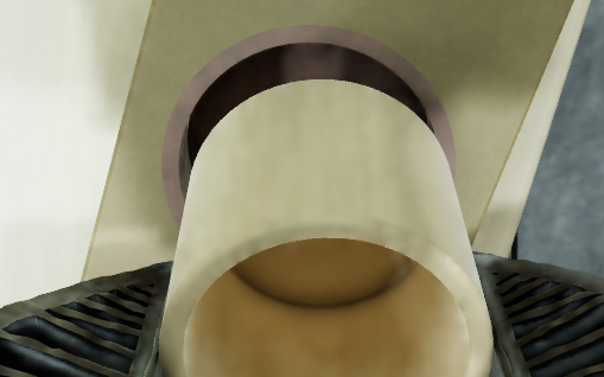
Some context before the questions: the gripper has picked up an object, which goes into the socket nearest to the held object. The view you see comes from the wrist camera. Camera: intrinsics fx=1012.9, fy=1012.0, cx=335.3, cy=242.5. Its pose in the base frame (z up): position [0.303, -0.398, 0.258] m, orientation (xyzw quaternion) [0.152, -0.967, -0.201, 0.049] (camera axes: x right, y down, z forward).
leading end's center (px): (321, 200)
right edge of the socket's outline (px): (439, 166)
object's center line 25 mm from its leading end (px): (323, 261)
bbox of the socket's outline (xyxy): [178, 43, 438, 287]
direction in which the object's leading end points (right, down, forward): [-0.03, -0.53, 0.85]
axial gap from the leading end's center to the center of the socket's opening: 9 mm
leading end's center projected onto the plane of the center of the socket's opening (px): (320, 186)
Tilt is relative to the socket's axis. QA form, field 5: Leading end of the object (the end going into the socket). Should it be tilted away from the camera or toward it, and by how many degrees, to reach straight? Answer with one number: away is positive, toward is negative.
8.1°
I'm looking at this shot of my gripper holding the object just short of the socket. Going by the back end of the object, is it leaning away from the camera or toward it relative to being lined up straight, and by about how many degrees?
Away from the camera, 8.1°
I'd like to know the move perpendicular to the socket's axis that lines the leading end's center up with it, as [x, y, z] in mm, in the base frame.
[3.4, -2.7, 0.0]
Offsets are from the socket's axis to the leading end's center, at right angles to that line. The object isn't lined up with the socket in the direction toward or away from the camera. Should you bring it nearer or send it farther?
Nearer
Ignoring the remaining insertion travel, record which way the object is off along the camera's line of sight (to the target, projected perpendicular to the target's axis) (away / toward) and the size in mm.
Away, 4 mm
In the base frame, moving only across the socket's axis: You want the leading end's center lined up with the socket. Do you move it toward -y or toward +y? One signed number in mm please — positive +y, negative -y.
-3
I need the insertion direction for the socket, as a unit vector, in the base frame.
[0.00, 0.00, -1.00]
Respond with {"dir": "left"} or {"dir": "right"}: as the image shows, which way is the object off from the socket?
{"dir": "right"}
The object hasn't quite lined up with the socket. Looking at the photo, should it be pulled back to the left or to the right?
It should be pulled back to the left.
